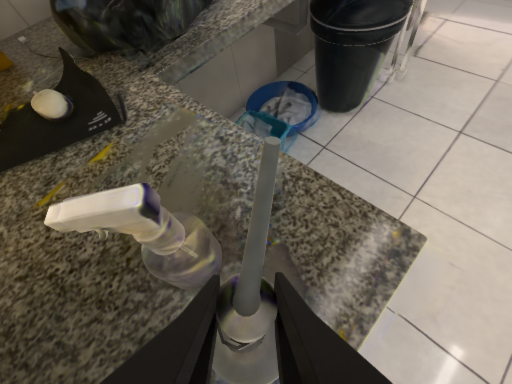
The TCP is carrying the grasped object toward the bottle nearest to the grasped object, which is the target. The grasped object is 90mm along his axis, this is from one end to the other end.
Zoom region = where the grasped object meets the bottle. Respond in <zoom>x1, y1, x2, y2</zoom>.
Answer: <zoom>170, 234, 320, 384</zoom>
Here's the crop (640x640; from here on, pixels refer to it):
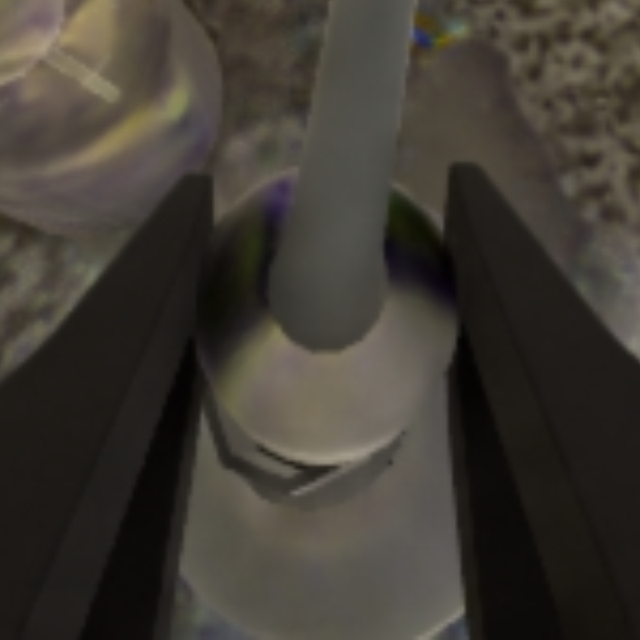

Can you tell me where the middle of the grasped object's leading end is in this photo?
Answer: (325, 328)

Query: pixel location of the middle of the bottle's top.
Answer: (286, 385)

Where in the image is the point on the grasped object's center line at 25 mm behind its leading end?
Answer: (327, 284)

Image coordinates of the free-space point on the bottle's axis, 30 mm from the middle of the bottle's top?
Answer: (218, 366)

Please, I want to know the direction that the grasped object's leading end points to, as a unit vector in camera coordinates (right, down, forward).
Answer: [-0.04, 0.56, 0.83]

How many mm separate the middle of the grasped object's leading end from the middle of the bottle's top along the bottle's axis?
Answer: Unclear when looking along the axis: roughly 0 to 7 mm. A look from the side would help.

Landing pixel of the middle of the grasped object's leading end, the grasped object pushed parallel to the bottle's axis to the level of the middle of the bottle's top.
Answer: (331, 332)

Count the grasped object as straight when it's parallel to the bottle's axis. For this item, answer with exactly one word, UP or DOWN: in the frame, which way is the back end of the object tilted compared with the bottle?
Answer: UP

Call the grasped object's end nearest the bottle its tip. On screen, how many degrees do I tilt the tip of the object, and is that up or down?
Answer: 3°, up

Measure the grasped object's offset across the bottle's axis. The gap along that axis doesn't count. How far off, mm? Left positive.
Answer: -4.9 mm

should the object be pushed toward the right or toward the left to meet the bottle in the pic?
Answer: toward the left

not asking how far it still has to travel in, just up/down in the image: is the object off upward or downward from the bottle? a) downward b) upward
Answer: b

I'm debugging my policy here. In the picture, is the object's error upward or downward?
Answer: Upward
